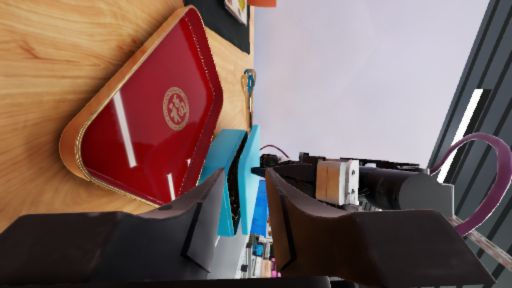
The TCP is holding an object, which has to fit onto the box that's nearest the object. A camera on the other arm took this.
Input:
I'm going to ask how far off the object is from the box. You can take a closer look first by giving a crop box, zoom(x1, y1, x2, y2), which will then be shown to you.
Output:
zoom(110, 58, 340, 288)
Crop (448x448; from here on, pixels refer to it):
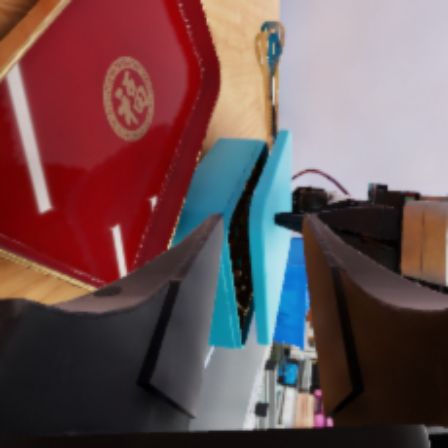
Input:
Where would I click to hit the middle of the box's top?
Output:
(256, 236)
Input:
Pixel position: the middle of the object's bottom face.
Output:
(271, 227)
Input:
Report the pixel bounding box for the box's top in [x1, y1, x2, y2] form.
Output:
[225, 135, 272, 357]
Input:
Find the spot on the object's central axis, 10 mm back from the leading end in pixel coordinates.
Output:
(279, 228)
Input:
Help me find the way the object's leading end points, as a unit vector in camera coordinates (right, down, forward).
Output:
[-0.99, -0.06, 0.13]
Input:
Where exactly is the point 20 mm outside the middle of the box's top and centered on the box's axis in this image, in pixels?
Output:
(272, 238)
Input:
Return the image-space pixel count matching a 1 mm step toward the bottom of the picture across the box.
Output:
0.9
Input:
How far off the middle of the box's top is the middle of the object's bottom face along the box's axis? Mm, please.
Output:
18.2 mm
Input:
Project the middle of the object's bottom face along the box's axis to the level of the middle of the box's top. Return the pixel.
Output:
(255, 226)
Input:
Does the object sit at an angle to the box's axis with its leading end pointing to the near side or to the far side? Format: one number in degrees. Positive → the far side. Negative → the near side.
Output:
0
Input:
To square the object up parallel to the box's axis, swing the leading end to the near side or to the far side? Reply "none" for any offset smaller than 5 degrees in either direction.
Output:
none
